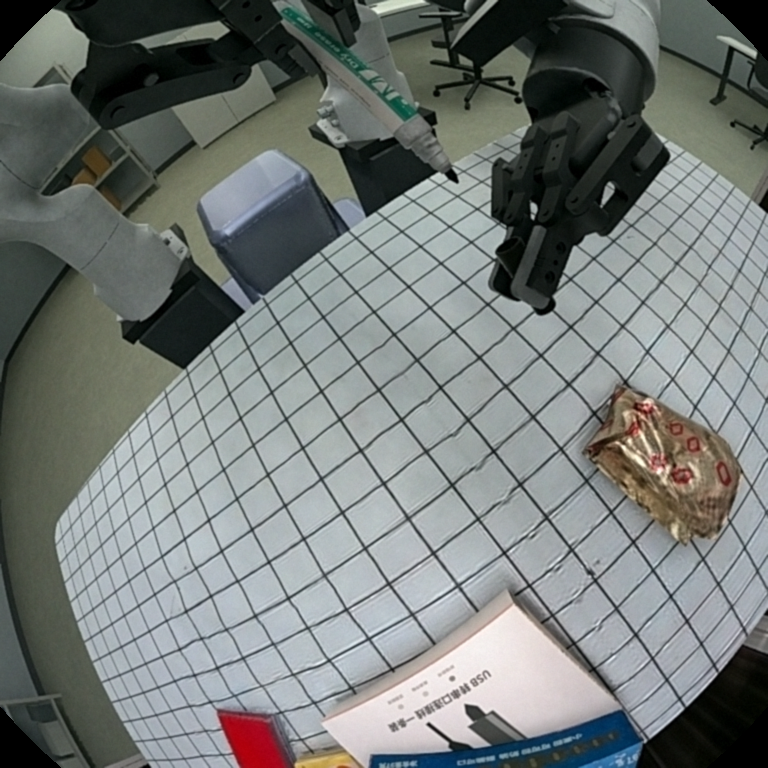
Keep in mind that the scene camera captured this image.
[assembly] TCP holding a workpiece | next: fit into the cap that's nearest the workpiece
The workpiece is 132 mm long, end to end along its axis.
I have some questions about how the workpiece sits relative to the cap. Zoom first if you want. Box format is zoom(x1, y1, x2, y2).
zoom(360, 100, 550, 290)
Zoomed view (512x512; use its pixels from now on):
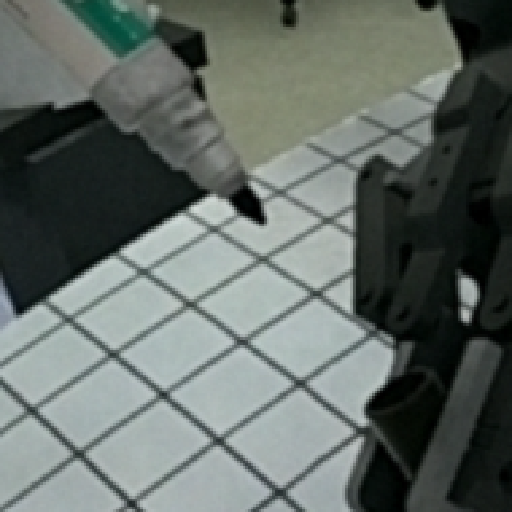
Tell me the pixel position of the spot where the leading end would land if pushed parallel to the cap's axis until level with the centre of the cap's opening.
(391, 400)
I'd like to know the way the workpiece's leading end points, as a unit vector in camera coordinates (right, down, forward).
[0.66, 0.65, 0.38]
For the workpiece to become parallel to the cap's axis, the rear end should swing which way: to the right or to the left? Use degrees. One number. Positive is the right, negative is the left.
1
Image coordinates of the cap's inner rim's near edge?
(403, 400)
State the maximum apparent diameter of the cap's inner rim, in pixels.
66
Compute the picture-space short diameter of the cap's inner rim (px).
23
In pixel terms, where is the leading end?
(264, 224)
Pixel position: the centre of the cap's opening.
(397, 390)
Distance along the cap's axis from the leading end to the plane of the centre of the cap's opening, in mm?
39.9 mm
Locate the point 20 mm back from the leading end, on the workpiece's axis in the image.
(189, 137)
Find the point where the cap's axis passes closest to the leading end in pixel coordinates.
(272, 217)
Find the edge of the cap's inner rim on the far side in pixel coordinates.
(390, 381)
